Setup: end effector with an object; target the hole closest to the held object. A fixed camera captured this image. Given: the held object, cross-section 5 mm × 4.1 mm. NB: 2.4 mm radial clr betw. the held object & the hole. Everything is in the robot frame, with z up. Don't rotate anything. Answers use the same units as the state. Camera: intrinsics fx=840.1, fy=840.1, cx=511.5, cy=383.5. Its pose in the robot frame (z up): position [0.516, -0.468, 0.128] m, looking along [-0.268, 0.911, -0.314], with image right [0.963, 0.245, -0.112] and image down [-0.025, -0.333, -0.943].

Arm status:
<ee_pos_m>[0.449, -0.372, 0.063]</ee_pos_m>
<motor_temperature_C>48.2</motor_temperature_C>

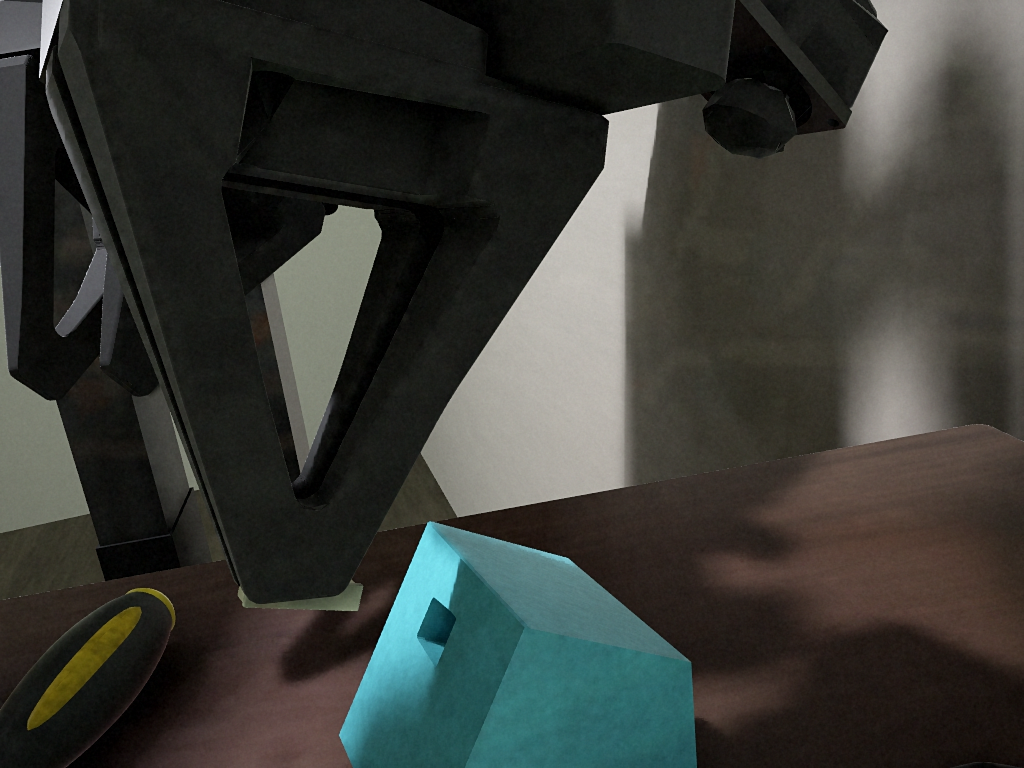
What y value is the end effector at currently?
-0.372

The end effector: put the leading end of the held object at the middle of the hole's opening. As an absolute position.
[0.457, -0.363, 0.051]

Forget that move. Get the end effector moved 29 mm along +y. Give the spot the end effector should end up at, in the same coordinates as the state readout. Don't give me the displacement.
[0.449, -0.343, 0.063]

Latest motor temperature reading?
48.2 C
